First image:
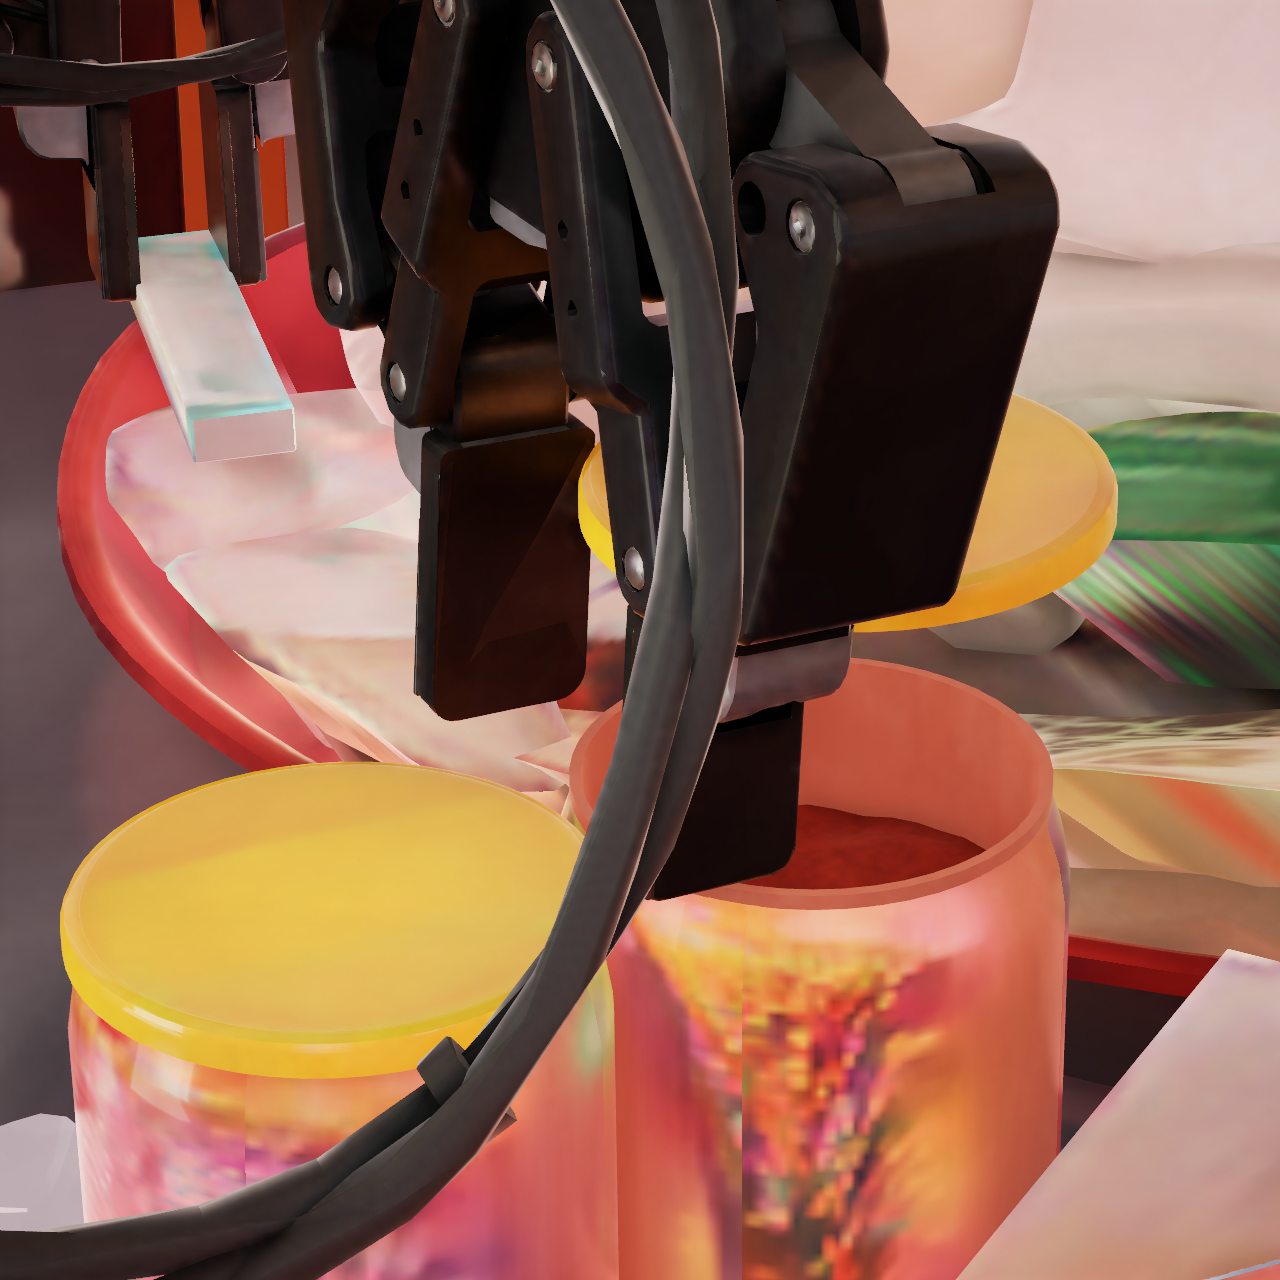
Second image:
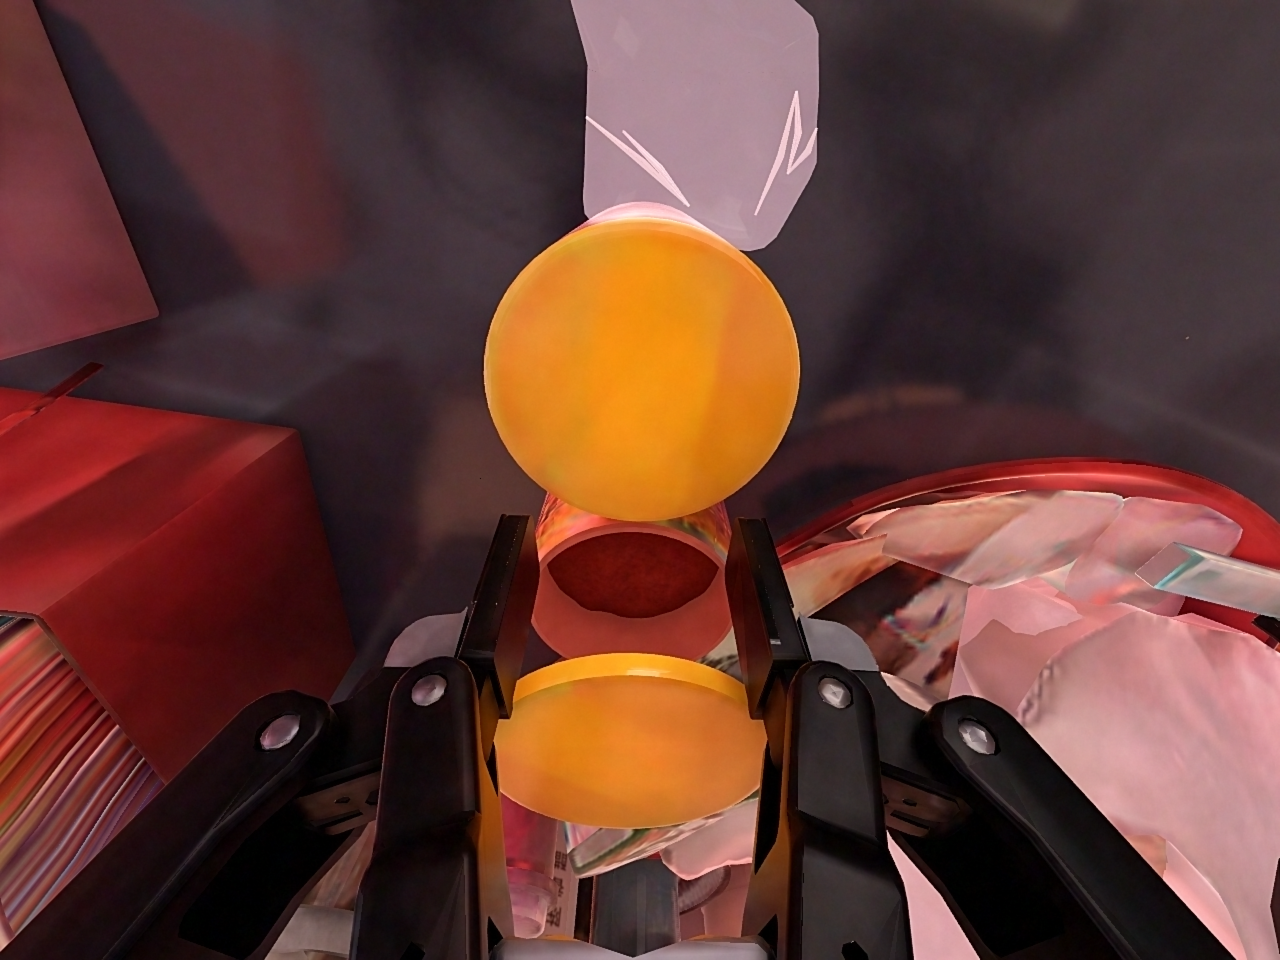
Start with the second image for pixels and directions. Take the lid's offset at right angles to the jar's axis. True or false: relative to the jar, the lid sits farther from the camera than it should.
True
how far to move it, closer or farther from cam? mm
closer, 4.9 mm
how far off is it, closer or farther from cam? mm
farther, 4.9 mm
